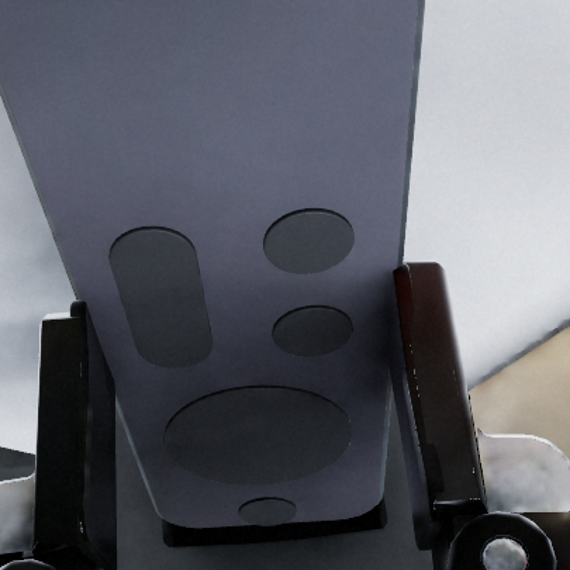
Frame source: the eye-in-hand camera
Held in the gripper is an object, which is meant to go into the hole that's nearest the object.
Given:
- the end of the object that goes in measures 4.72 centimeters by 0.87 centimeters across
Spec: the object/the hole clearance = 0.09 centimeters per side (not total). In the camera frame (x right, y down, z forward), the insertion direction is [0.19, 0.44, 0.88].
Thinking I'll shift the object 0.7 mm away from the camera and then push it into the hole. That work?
Not yet. That move goes the wrong way. Swing the object's rear end 4.2° towards the camera, pivoting on its leading end. Shift the object 0.7 mm towards the camera. Then slide it straight in.
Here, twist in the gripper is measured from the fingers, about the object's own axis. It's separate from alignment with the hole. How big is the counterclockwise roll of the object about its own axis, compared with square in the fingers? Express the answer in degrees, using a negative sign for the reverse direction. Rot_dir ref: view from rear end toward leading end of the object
-1.5
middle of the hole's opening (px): (272, 519)
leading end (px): (269, 509)
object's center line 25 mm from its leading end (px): (261, 451)
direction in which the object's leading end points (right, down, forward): [0.18, 0.50, 0.85]
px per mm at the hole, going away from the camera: 4.3
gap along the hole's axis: 3.9 mm
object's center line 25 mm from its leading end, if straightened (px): (260, 460)
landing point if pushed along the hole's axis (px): (270, 516)
